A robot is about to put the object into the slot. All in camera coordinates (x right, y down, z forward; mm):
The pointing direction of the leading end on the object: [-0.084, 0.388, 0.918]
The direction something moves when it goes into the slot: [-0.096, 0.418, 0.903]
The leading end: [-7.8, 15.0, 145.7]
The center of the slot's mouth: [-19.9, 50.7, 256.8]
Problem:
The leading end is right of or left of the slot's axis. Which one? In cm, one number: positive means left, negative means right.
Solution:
-0.10

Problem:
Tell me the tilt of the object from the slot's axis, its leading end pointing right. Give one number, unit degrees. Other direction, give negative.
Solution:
1

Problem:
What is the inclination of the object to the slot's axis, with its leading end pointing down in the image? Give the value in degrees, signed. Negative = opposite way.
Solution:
-2

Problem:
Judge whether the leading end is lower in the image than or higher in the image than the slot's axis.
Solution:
lower
